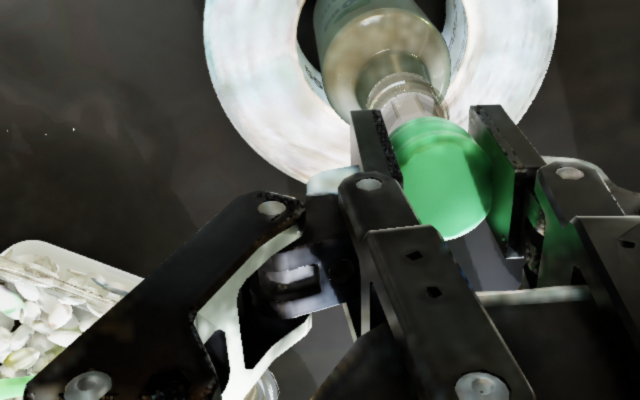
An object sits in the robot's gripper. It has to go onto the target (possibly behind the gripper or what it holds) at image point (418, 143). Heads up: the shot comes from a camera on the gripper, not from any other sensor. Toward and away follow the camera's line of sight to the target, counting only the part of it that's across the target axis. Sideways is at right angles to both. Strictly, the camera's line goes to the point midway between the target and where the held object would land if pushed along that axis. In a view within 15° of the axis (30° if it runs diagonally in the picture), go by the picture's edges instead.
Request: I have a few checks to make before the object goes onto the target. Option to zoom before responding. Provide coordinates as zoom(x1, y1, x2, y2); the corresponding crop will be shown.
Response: zoom(310, 50, 520, 260)
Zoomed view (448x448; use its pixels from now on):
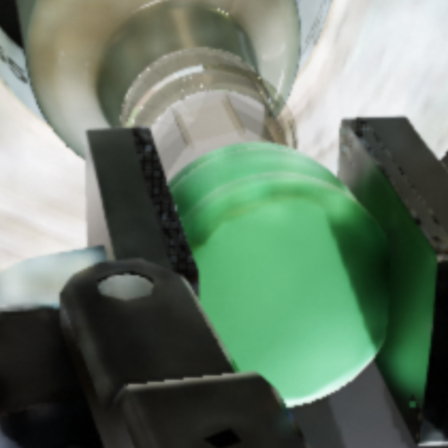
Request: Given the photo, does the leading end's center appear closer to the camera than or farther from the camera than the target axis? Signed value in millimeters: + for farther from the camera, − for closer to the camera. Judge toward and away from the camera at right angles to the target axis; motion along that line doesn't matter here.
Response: -6.6
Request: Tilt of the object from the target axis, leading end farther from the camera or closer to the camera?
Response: Farther
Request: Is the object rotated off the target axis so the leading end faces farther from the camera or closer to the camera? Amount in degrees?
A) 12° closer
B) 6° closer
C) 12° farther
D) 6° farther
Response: D
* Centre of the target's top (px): [230, 200]
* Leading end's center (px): [247, 246]
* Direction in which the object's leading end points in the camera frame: [-0.05, -0.36, 0.93]
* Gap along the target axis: 27.2 mm
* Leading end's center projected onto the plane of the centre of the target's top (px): [209, 160]
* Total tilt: 7°
